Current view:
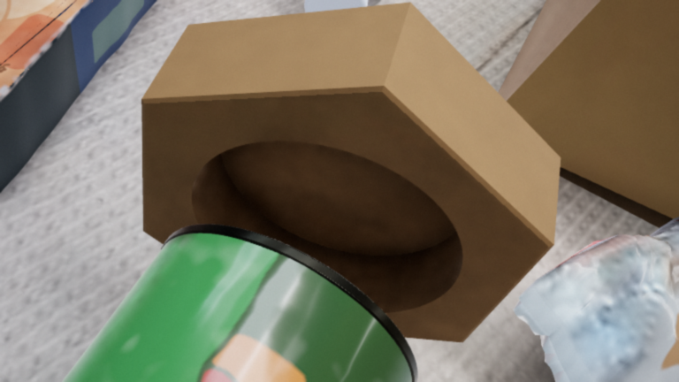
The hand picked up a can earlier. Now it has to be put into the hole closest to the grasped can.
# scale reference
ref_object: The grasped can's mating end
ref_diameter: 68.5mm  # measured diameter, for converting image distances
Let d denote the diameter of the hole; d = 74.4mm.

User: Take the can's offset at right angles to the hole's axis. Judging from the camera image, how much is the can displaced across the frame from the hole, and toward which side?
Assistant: 2.4 mm toward the left
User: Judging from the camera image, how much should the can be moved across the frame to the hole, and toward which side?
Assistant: 2.4 mm toward the right
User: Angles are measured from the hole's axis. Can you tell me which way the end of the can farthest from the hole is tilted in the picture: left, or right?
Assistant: Left
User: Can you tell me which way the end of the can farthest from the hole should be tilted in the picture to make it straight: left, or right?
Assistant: Right
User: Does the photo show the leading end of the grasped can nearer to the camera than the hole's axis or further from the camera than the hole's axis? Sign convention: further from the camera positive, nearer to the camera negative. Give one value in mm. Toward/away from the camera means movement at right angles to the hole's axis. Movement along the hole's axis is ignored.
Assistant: -2.4
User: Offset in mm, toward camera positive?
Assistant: 2.4 mm
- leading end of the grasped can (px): [285, 321]
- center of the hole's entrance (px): [323, 238]
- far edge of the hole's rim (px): [301, 300]
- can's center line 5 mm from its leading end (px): [275, 338]
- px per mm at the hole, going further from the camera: 2.0
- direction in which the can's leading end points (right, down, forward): [0.43, -0.69, 0.58]
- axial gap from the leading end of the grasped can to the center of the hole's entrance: 27.5 mm
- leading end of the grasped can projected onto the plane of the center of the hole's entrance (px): [316, 231]
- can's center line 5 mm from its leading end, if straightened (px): [279, 340]
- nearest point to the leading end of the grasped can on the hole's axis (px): [293, 328]
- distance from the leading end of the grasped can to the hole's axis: 3.4 mm
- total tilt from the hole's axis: 11 degrees
